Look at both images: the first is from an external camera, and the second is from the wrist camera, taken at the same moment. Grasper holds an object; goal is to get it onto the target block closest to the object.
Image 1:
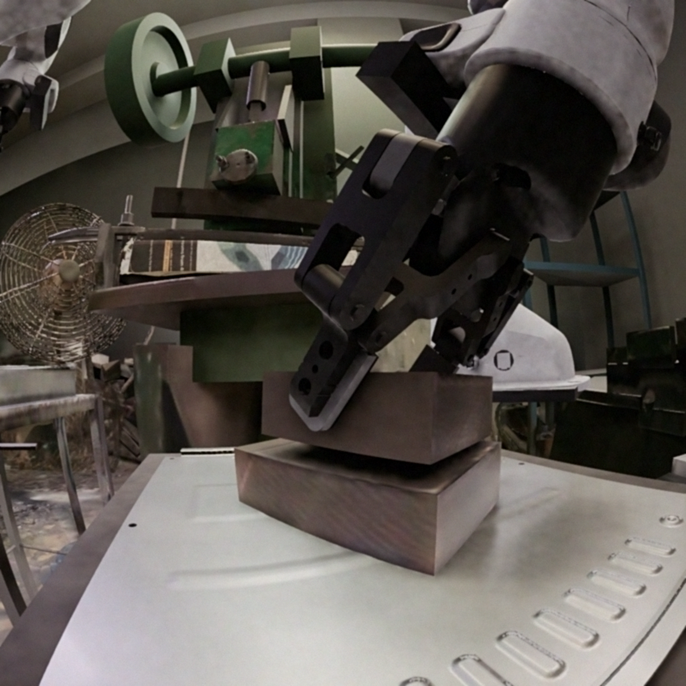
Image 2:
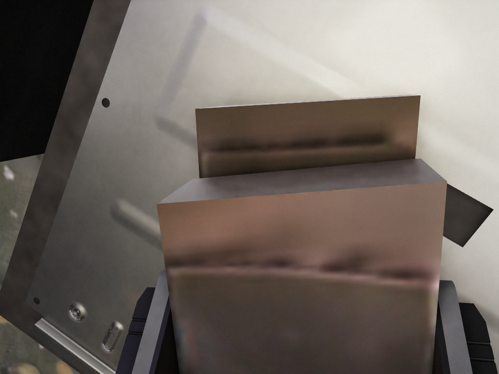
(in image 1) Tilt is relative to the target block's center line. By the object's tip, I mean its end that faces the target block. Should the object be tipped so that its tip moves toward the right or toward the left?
Its tip should move toward the right.

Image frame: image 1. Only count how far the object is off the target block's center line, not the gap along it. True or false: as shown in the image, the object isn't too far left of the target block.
True

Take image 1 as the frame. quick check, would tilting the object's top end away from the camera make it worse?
yes

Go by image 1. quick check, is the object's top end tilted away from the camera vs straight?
yes

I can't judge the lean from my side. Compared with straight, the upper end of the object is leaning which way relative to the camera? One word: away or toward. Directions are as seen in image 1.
away

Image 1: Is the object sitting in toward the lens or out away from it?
in

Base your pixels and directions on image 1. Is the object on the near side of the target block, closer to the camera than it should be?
Yes

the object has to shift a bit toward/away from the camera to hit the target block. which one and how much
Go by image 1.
away, 2.4 mm
